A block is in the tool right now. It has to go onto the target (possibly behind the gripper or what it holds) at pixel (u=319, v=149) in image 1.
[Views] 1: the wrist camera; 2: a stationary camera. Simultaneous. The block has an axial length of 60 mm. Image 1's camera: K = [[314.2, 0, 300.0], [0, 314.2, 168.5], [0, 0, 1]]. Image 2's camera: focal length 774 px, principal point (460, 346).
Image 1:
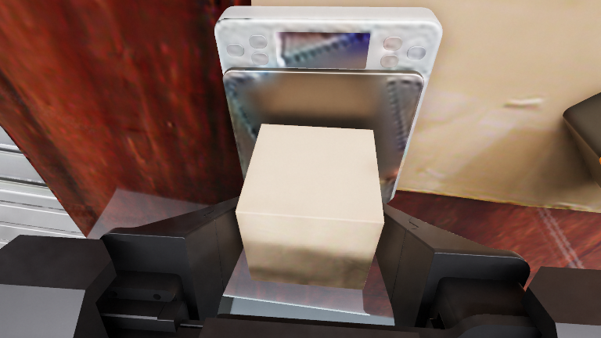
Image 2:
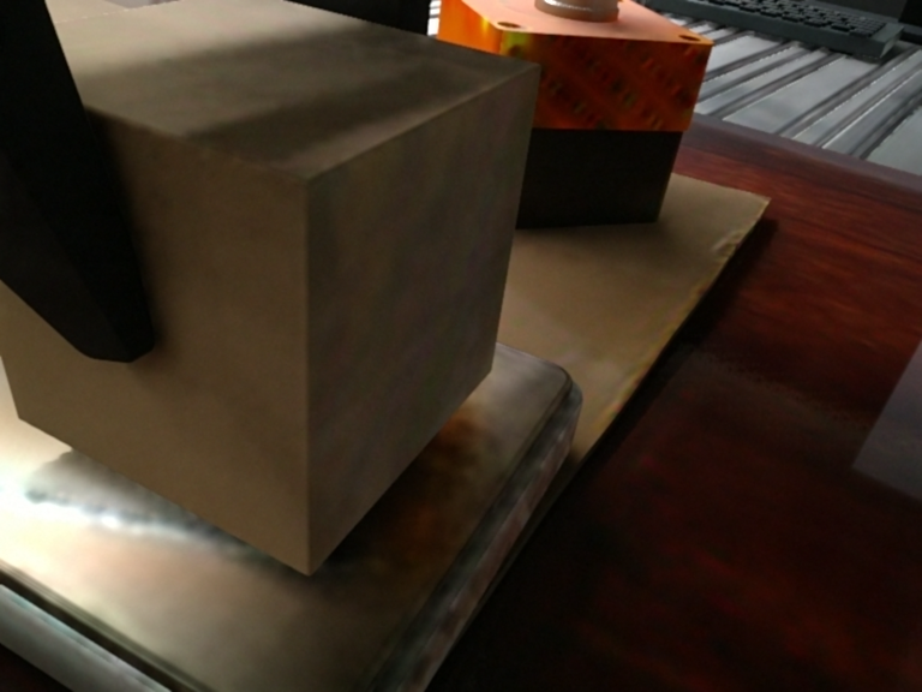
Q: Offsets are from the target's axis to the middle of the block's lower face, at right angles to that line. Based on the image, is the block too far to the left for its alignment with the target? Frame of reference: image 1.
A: Yes

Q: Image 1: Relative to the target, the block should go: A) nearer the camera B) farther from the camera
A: A
